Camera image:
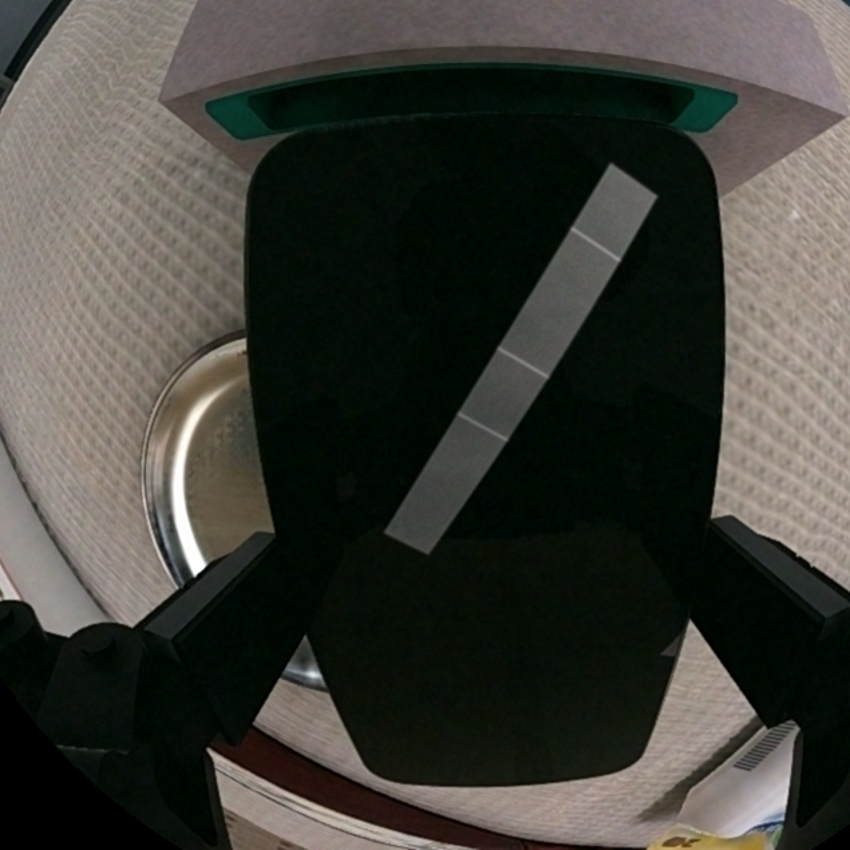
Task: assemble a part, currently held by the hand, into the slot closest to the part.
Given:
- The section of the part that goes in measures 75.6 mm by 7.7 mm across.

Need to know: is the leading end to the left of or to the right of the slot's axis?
Right

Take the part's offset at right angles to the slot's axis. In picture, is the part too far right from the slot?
Yes

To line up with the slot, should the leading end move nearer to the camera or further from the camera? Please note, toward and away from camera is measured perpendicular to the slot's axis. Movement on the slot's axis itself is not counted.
Further

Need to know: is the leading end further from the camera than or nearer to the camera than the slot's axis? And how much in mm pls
Nearer, 5.3 mm

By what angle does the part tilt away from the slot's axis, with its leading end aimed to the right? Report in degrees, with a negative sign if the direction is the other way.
-0.9

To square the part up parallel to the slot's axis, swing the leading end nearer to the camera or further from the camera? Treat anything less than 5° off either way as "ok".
Further

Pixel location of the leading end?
(479, 118)

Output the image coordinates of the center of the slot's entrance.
(469, 91)

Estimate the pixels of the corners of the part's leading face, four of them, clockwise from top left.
(275, 131), (684, 119), (666, 135), (293, 146)

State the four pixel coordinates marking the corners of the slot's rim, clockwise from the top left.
(240, 97), (701, 90), (671, 125), (271, 131)

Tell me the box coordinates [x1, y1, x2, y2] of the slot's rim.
[240, 90, 701, 131]

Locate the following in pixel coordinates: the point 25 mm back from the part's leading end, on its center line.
(484, 276)

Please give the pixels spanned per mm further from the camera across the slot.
3.2

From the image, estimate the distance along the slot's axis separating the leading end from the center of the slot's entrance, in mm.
9.2 mm

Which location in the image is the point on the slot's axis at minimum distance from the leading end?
(469, 134)

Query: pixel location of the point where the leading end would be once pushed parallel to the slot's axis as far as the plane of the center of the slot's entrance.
(479, 73)
